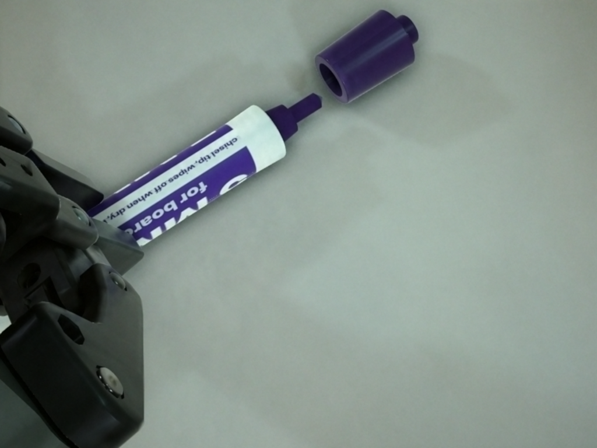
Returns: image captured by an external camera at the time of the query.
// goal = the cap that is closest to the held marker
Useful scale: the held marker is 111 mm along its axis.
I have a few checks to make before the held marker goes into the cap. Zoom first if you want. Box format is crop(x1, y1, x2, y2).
crop(240, 10, 410, 180)
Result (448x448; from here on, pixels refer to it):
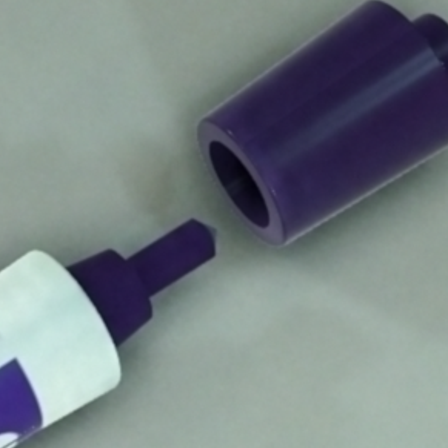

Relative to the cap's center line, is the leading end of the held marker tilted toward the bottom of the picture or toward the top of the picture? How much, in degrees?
down, 1°

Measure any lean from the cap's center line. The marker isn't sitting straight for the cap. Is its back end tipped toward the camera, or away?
Toward
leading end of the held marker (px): (216, 228)
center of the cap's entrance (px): (239, 184)
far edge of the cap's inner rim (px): (226, 192)
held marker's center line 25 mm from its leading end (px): (30, 346)
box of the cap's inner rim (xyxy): [208, 140, 269, 227]
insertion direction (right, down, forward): [0.81, -0.56, 0.18]
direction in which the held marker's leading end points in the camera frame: [0.80, -0.54, 0.25]

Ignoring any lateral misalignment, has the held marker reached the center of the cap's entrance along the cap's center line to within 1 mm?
no
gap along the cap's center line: 4.9 mm
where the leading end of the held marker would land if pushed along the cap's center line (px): (252, 205)
